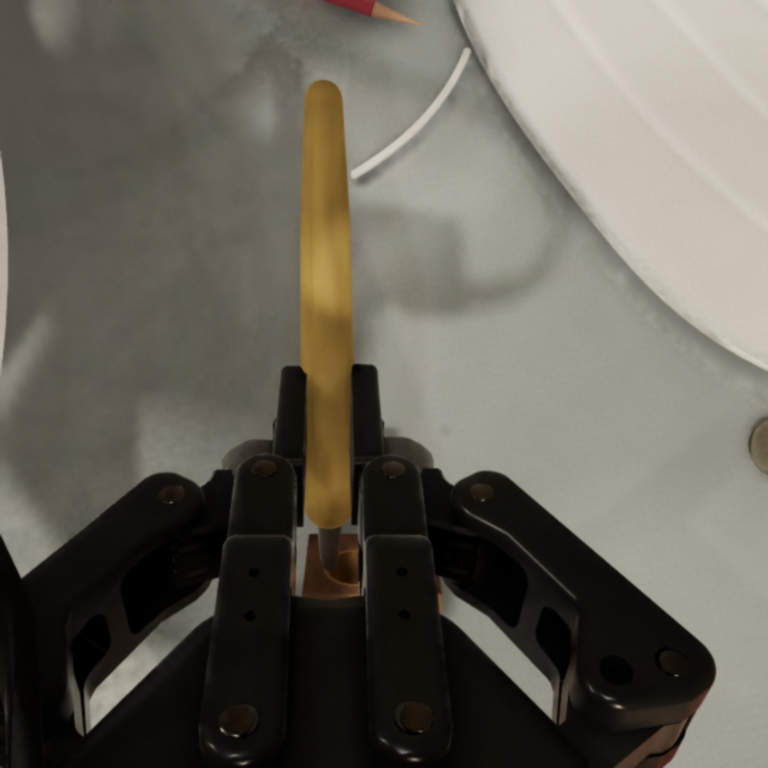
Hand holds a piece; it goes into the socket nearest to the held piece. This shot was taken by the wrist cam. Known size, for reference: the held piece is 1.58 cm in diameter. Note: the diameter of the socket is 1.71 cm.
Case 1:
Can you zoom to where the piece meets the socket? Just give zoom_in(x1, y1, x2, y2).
zoom_in(160, 390, 430, 660)
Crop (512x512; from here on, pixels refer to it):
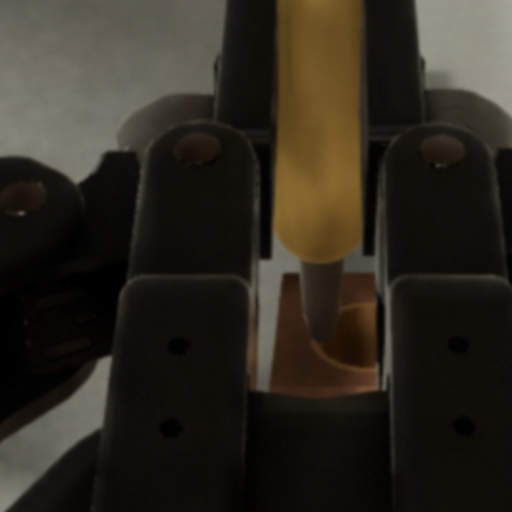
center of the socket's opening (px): [371, 336]
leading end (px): [322, 336]
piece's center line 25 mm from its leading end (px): [320, 198]
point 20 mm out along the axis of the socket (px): [372, 221]
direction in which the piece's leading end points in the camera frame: [-0.02, 0.90, 0.43]
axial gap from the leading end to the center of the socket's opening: 1.2 mm
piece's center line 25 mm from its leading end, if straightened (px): [321, 190]
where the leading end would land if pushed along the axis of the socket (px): [322, 343]
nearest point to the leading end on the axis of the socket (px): [371, 329]
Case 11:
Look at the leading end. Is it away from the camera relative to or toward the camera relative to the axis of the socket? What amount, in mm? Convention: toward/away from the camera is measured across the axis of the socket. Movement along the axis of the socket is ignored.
toward, 1.8 mm
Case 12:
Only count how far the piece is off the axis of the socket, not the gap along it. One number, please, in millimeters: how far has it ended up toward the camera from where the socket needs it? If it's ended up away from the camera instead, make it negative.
+1.8 mm
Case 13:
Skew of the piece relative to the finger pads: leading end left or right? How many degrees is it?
right, 2°
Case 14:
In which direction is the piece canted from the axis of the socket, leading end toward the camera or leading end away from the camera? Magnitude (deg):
away, 5°
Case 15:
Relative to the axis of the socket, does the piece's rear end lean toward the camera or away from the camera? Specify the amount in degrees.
toward, 5°
